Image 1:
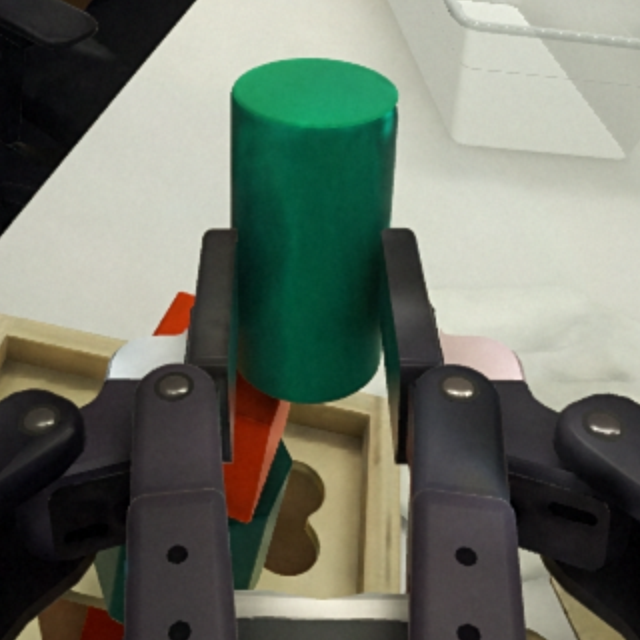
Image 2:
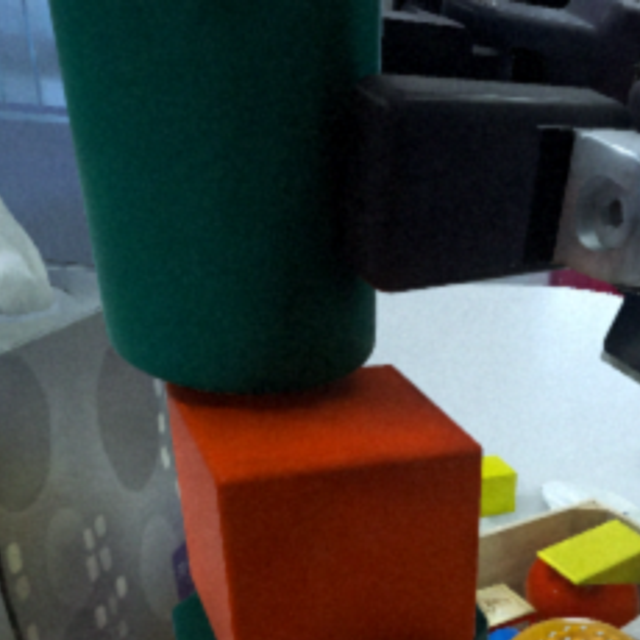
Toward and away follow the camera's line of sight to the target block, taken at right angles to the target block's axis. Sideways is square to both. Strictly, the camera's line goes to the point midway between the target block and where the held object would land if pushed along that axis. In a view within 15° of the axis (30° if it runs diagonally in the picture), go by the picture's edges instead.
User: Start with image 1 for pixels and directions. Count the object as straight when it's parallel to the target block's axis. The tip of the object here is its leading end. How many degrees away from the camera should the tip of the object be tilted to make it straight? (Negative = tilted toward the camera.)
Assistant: 3°

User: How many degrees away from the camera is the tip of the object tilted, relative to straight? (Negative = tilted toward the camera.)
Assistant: -3°

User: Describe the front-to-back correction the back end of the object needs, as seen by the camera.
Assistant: Leaning toward the camera

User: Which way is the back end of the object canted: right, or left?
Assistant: It's canted left.

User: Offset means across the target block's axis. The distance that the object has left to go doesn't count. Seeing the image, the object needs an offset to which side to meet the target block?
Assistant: The left

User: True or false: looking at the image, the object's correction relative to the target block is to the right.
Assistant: False

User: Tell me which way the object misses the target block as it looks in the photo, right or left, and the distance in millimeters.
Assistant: Right, 17.0 millimeters
